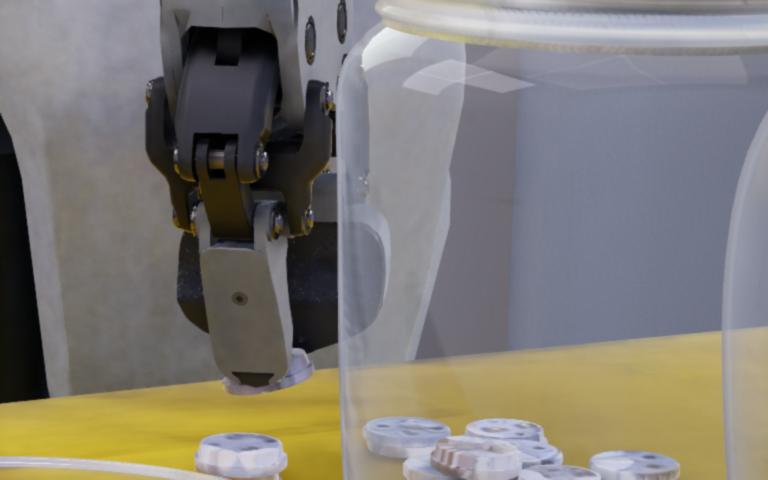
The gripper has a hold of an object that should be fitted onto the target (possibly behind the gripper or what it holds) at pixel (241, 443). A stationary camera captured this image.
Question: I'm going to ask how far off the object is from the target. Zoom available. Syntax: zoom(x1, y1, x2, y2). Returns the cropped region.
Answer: zoom(180, 230, 430, 480)
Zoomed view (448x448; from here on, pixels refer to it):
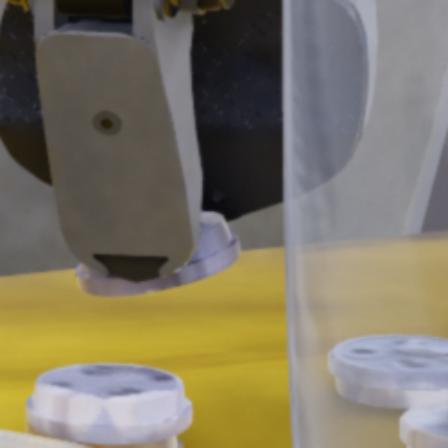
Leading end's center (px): (160, 272)
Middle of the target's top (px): (109, 381)
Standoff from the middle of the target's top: 16 mm
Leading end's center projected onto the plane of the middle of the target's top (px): (158, 373)
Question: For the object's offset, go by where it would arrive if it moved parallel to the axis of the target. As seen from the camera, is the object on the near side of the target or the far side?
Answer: far
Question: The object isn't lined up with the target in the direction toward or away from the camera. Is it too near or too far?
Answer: Too far
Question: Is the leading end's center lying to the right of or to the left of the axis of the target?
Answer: Right
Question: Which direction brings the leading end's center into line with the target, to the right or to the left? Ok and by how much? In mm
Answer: 8 mm left
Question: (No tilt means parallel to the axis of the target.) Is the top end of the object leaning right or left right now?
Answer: Left
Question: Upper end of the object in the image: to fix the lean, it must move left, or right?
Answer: right
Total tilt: 13 degrees
